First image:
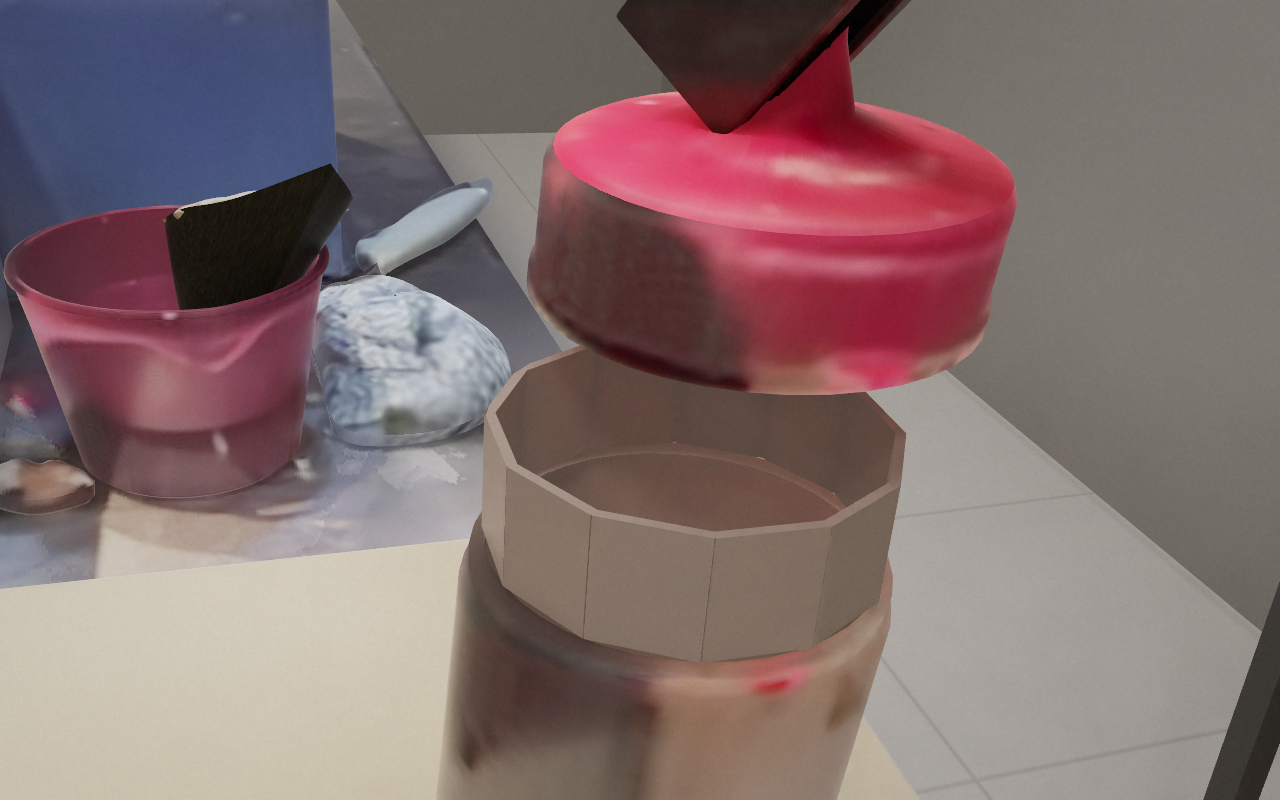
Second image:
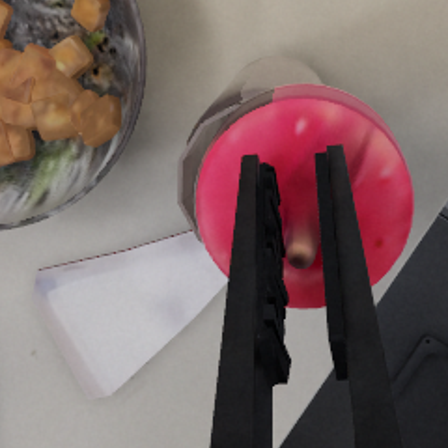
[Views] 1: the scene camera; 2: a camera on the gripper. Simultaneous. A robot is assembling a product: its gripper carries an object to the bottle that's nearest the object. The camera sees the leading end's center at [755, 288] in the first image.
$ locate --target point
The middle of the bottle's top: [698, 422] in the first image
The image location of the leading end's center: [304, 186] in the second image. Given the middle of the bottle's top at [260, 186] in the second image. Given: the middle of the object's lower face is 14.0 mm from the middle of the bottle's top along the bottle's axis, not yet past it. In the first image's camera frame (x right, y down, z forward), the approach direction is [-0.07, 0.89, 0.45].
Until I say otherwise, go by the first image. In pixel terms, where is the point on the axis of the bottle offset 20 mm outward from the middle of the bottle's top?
[713, 278]

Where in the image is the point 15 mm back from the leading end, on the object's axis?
[766, 181]

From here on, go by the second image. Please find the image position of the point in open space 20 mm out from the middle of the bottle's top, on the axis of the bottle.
[255, 200]

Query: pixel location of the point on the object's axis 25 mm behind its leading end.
[301, 207]

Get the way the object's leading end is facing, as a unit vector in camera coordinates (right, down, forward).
[0.04, -0.16, 0.99]

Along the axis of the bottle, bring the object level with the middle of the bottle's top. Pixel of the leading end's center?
[304, 176]

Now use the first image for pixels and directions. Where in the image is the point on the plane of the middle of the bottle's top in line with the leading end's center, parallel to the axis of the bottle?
[744, 382]

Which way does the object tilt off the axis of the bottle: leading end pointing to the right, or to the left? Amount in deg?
1° right

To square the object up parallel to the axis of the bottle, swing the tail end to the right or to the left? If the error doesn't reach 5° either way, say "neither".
neither

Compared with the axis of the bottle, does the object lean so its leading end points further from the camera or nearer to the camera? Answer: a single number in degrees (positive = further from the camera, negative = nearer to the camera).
1

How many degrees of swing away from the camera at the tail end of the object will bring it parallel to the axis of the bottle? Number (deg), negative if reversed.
1

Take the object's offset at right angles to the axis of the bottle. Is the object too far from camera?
Yes

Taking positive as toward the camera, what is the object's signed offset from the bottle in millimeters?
-13.4 mm

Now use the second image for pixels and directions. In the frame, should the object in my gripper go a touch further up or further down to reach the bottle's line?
down

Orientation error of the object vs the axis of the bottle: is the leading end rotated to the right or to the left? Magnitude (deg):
1° right

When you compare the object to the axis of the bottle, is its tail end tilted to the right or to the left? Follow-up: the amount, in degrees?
1° left
